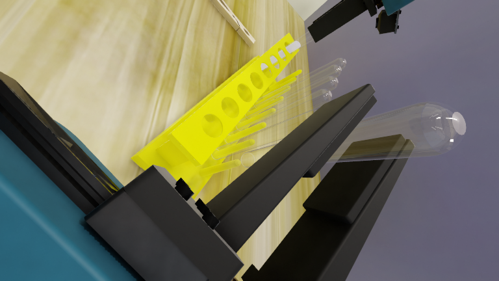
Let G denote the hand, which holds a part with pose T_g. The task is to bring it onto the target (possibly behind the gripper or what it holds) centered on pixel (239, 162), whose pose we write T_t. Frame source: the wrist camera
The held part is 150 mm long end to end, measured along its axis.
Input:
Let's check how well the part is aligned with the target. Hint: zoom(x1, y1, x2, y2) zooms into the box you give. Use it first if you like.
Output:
zoom(210, 100, 310, 200)
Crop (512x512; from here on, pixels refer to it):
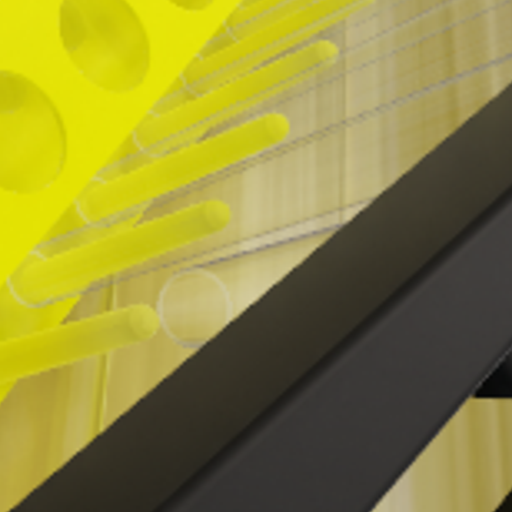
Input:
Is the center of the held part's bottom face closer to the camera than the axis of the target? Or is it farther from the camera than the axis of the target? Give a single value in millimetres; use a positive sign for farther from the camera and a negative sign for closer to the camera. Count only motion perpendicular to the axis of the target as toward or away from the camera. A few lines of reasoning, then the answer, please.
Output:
Leading end at [195, 307], target at [152, 318]
Gap along the axis ≈ 4.4 mm
Pushed straight on, it lands at [179, 312]
Its miss has a component of 27.6 px farther from the camera
Scale that way ≈ 3.97 px/mm
Offset = 27.6 / 3.97 = 7.0 mm
Answer: 7.0
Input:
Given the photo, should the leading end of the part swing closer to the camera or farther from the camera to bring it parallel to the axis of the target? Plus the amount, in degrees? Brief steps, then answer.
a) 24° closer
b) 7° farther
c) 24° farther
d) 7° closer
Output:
If it were straight, the part would be seen about 44° from end-on
It's seen about 20° from end-on
Its rear end leans 44 - 20 = 24° closer to the camera, so its leading end points farther from the camera
Answer: a
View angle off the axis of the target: 41°
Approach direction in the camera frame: [-0.67, 0.26, 0.69]
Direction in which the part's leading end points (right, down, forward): [-0.35, 0.15, 0.92]
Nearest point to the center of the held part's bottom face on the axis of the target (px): [168, 314]
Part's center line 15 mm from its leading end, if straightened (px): [251, 291]
